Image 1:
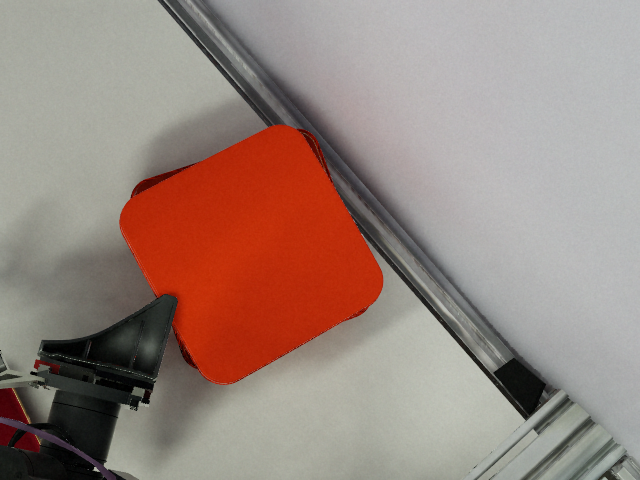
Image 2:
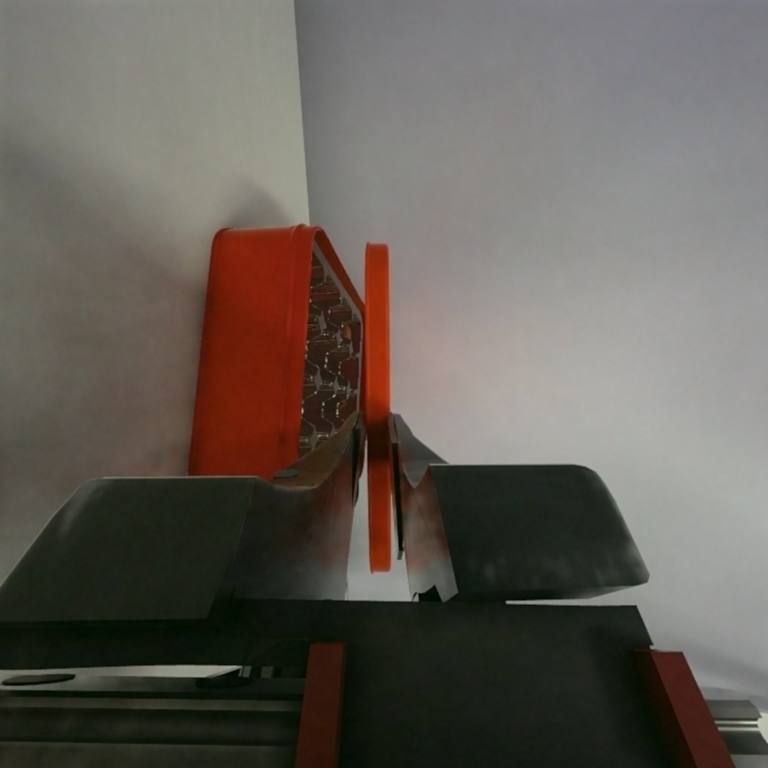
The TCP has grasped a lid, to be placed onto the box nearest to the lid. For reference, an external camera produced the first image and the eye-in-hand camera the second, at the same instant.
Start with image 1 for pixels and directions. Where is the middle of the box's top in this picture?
(251, 246)
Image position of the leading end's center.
(252, 252)
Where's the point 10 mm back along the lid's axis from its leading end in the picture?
(253, 250)
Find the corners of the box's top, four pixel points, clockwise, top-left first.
(123, 186), (311, 121), (378, 307), (189, 375)
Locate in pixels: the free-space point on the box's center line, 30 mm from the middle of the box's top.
(251, 243)
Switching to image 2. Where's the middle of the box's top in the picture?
(347, 387)
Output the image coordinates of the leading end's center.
(374, 397)
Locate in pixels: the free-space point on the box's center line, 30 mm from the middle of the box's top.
(382, 388)
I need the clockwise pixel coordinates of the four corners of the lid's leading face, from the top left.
(363, 220), (377, 304), (378, 465), (368, 601)
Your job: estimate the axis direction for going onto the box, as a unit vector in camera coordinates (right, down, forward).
[-0.99, -0.03, 0.14]
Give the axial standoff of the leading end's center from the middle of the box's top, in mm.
23.7 mm
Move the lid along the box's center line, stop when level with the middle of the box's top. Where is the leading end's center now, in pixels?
(346, 395)
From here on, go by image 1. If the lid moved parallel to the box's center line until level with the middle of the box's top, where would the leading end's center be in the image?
(252, 254)
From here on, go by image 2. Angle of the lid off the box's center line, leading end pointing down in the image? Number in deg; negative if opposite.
2
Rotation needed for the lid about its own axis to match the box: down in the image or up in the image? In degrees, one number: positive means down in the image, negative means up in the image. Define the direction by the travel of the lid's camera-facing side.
-10
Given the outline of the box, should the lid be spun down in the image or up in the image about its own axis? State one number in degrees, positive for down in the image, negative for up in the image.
-10
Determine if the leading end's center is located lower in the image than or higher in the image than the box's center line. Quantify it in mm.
Lower, 7.3 mm
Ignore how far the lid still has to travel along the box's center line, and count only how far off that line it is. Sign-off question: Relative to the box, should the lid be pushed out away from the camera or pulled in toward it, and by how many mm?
Out away from the camera, 2.1 mm
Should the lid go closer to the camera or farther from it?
Farther
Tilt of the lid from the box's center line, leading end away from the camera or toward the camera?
Toward
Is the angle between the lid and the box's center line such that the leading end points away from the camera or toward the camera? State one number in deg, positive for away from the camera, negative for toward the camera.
-7
